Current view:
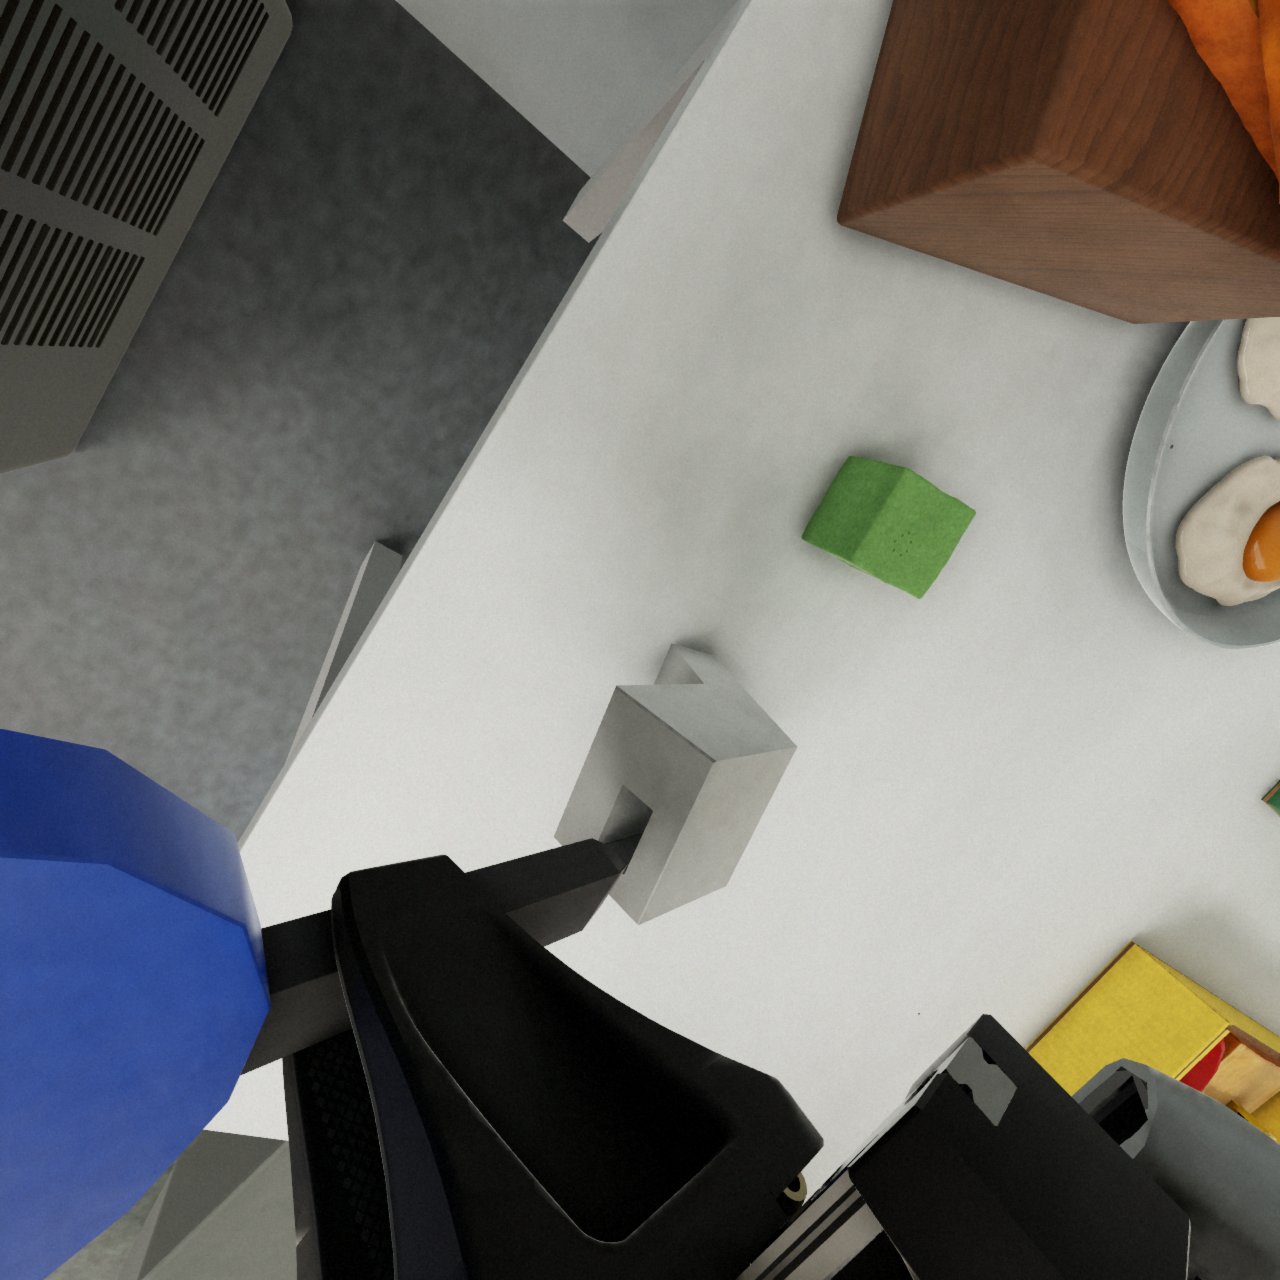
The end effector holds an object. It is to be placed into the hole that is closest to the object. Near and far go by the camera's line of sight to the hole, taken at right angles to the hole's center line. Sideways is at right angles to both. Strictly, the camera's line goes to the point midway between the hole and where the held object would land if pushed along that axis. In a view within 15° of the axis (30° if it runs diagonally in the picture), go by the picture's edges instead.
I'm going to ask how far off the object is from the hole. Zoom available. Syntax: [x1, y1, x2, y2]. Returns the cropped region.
[510, 710, 780, 980]
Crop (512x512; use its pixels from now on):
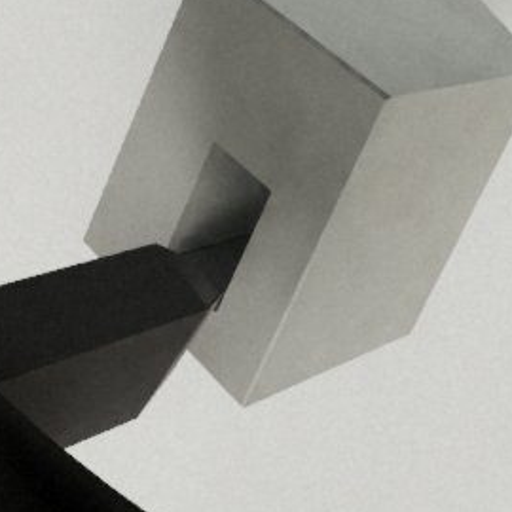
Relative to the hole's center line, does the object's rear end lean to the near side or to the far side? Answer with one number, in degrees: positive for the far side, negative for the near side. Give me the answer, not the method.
-1
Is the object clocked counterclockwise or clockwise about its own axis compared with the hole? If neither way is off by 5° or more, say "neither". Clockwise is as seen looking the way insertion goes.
Clockwise
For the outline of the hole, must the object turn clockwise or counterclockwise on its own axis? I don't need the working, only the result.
Counterclockwise
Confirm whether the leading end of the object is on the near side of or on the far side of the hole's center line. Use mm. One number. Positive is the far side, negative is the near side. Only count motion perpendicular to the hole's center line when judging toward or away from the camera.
-4
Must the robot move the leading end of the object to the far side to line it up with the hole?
Yes
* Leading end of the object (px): (187, 315)
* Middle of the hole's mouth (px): (214, 226)
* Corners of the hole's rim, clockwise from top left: (214, 140), (271, 191), (215, 313), (161, 259)
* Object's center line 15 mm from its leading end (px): (105, 344)
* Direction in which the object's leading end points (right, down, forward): [0.63, 0.04, 0.78]
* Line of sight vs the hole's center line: 43°
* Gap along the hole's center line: 14 mm
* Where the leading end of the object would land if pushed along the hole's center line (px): (256, 292)
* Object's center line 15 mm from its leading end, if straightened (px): (104, 344)
